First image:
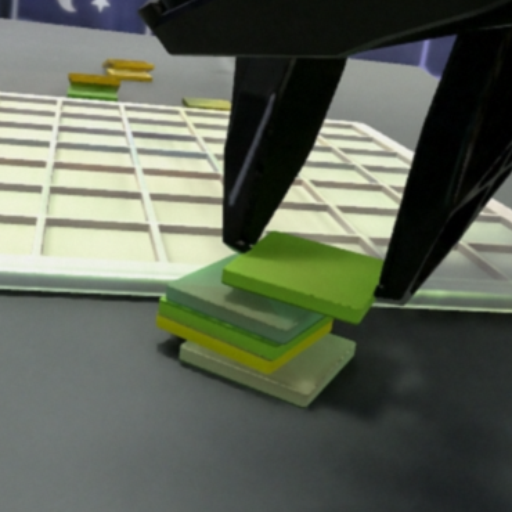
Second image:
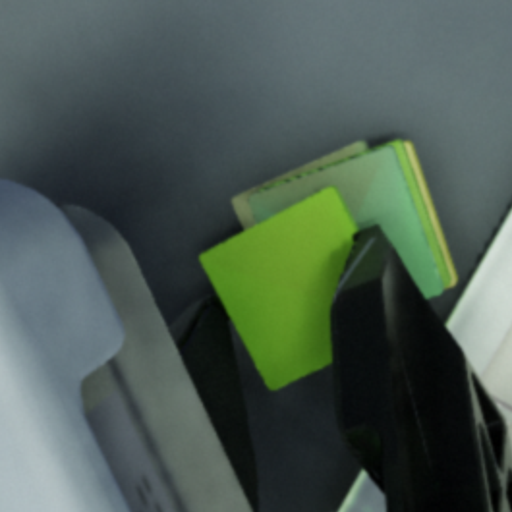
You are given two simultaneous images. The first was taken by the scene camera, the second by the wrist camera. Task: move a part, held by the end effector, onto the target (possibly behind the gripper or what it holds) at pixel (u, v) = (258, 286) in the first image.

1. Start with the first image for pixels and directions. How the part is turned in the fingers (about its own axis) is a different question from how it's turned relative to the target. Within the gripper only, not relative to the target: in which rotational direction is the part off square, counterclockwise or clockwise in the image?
Counterclockwise
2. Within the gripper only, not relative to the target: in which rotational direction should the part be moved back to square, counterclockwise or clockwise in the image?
Clockwise
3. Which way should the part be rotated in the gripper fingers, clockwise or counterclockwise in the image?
Clockwise
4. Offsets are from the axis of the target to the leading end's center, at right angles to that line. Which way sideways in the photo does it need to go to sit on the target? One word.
left
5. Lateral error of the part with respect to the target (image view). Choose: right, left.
Right
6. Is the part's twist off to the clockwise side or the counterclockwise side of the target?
counterclockwise
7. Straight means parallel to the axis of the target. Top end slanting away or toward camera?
toward
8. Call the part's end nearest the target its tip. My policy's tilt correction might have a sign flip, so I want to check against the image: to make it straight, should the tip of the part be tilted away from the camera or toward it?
The tip should be tilted toward the camera.
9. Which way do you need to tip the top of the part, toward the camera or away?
away
